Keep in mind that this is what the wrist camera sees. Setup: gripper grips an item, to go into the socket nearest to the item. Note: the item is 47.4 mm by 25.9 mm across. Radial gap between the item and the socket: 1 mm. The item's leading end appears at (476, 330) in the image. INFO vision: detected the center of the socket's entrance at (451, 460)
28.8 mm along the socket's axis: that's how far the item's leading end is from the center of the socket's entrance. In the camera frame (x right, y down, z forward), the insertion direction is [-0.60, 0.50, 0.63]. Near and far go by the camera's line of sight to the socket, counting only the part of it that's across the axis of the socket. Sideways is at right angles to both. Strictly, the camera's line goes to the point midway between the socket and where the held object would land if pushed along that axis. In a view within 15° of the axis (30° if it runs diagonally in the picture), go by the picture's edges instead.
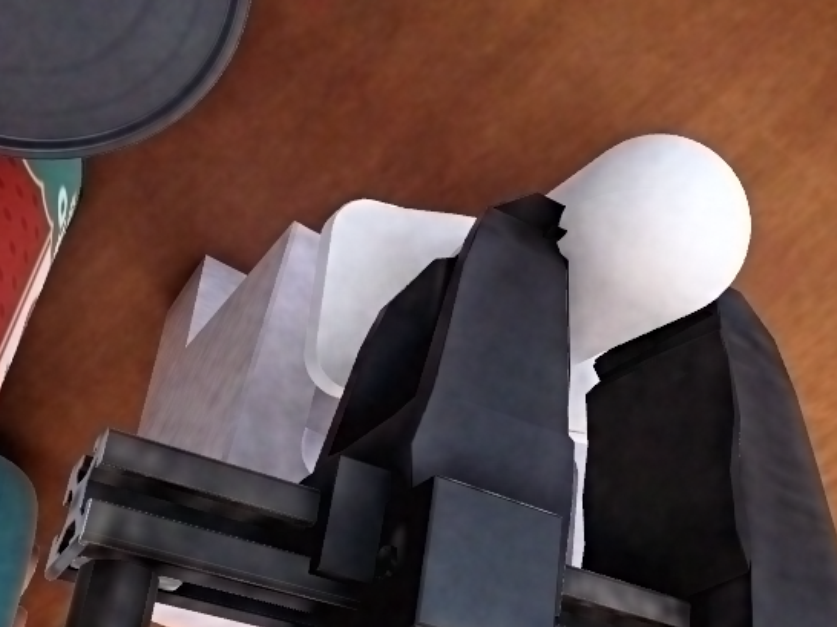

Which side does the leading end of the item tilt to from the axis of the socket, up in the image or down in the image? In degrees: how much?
7° up

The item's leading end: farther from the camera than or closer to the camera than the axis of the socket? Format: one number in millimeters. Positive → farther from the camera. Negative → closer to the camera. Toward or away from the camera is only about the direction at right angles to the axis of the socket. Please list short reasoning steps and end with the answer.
Leading end at (476, 330), socket at (451, 460)
Gap along the axis ≈ 28.8 mm
Pushed straight in, it lands at (370, 423)
Its miss has a component of 39.3 px closer to the camera
Scale that way ≈ 4.84 px/mm
Offset = 39.3 / 4.84 = 8.1 mm
=> -8.1

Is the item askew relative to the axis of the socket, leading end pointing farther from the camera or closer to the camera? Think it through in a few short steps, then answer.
If it were straight, the item would be seen about 48° from end-on
It's seen about 28° from end-on
Its rear end leans 48 - 28 = 20° closer to the camera, so its leading end points farther from the camera
=> farther

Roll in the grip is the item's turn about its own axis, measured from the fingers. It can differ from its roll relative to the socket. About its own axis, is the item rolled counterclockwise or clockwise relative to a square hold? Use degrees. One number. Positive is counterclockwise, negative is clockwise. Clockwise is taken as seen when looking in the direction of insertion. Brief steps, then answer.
Across its leading end, its midline runs from (467, 423) to (484, 242)
Square in the fingers, that would run from (455, 420) to (496, 246)
So it's rolled about 8° counterclockwise
=> 8

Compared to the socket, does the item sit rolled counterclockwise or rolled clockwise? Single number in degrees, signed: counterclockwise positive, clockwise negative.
13

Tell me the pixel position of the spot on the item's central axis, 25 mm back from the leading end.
(564, 284)

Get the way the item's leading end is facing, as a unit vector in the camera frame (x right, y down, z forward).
[-0.47, 0.23, 0.85]

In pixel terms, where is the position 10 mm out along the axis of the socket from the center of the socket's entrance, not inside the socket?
(487, 432)

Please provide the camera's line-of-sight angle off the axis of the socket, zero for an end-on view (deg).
43

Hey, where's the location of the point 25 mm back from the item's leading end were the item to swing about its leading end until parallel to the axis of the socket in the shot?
(589, 232)
